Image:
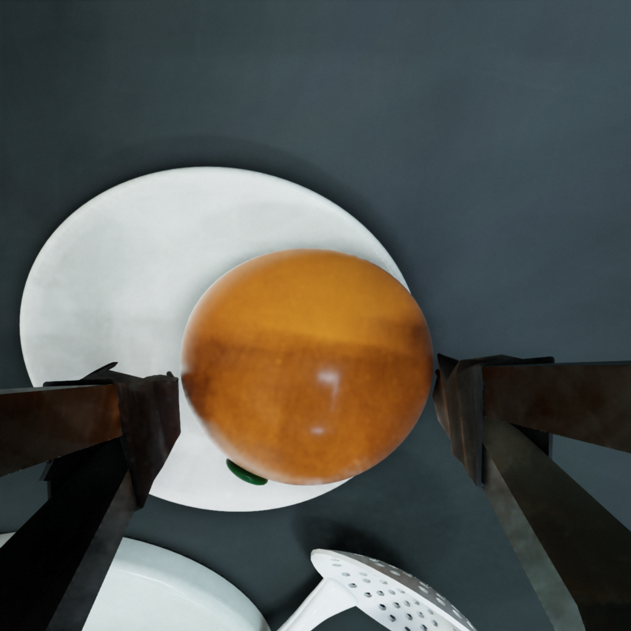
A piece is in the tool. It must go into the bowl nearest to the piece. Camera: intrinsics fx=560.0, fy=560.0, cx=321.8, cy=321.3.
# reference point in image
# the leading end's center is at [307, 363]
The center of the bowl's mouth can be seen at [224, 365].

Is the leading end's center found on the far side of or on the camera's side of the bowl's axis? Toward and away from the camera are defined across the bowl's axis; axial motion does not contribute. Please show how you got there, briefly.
Leading end at [307, 363], bowl at [224, 365]
Gap along the axis ≈ 8.6 mm
Pushed straight in, it lands at [308, 344]
Its miss has a component of 33.2 px towards the camera
Scale that way ≈ 3.39 px/mm
Offset = 33.2 / 3.39 = 9.8 mm
Final answer: camera's side
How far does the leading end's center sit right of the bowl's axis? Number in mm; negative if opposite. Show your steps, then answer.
Leading end at [307, 363], bowl at [224, 365]
Gap along the axis ≈ 8.6 mm
Pushed straight in, it lands at [308, 344]
Its miss has a component of 80.0 px right
Scale that way ≈ 4.04 px/mm
Offset = 80.0 / 4.04 = 19.8 mm
Final answer: 19.8
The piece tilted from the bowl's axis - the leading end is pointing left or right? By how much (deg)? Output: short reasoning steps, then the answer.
Leading end at [307, 363]
20 mm back along its center line: [308, 416]
If it were straight, that would be at [306, 417]
The difference has a component of 1.8 px right
At about 4.94 px/mm, that's 1.8 / 4.94 = 0.4 mm
Its rear end leans asin(0.4 / 20) = 1° that way, so its leading end points left
Final answer: left, 1°
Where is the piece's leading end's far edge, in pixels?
[289, 456]
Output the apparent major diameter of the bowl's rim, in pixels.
370 px
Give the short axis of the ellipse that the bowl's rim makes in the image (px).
301 px
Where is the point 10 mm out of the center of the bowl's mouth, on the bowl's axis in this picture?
[217, 389]
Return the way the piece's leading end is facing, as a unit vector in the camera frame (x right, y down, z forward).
[-0.03, -0.48, 0.88]
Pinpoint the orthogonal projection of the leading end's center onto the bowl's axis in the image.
[218, 385]
